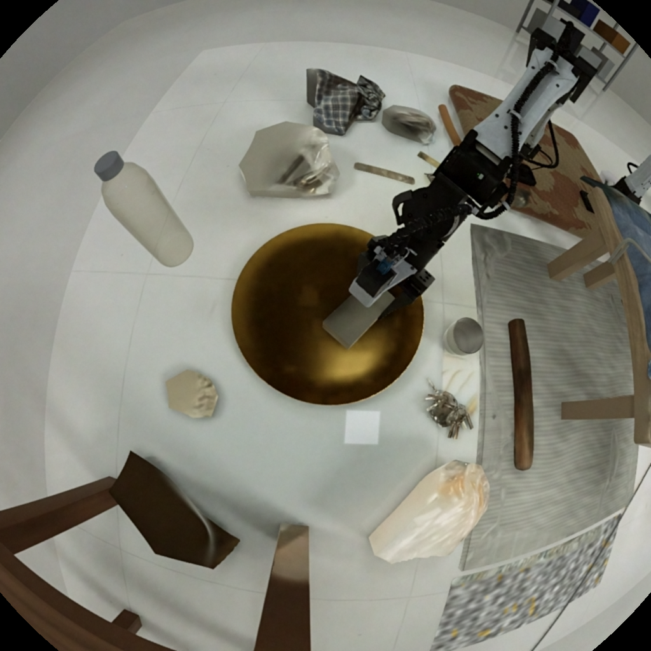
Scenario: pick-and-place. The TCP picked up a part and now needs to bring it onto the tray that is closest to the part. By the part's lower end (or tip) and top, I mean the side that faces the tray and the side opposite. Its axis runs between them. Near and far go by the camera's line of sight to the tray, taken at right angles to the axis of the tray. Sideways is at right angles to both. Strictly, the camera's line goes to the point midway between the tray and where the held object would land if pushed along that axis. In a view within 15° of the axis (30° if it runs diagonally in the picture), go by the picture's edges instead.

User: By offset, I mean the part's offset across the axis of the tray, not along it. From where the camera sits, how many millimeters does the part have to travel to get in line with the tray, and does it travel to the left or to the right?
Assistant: 16 mm, to the left

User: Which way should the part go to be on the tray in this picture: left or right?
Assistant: left
